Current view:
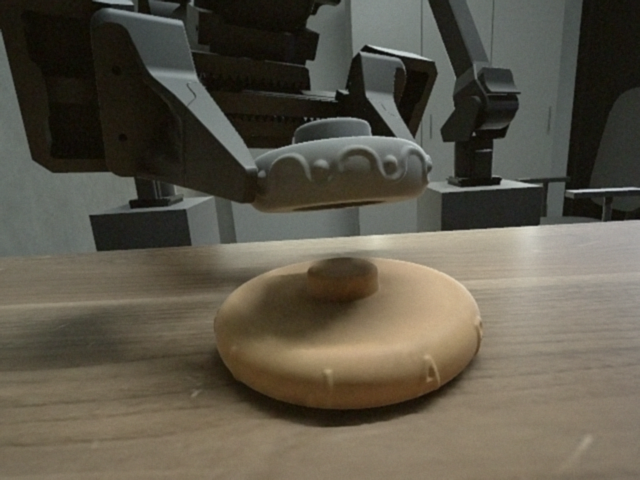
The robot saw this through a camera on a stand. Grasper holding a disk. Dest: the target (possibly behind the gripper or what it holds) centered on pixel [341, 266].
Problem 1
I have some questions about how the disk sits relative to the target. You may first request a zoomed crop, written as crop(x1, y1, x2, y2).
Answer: crop(240, 90, 480, 330)
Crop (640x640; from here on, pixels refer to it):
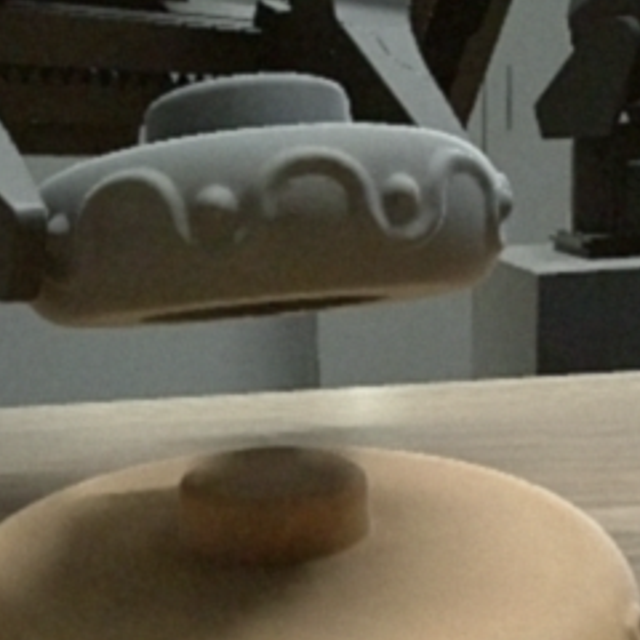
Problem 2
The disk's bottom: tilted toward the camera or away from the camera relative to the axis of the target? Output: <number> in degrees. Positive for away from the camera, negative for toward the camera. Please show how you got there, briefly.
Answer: If it were straight, the disk would be seen about 81° from end-on
It's seen about 93° from end-on
Its back end leans 93 - 81 = 12° away from the camera, so its bottom points toward the camera
So: -12
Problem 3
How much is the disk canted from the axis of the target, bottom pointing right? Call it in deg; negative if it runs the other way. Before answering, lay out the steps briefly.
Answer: Bottom at [263, 309]
20 mm back along its center line: [249, 151]
If it were straight, that would be at [254, 147]
The difference has a component of 5.8 px left
At about 8.05 px/mm, that's 5.8 / 8.05 = 0.7 mm
Its back end leans asin(0.7 / 20) = 2° that way, so its bottom points right
So: 2
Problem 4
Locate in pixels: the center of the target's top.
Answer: [271, 469]
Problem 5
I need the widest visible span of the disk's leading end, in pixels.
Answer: 451 px
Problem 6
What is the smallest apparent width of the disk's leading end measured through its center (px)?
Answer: 23 px
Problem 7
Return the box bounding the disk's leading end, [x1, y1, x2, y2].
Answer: [41, 282, 489, 330]
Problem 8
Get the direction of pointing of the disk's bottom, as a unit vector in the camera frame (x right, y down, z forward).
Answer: [0.09, 1.00, 0.04]
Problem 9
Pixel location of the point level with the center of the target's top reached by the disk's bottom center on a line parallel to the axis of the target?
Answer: [272, 479]
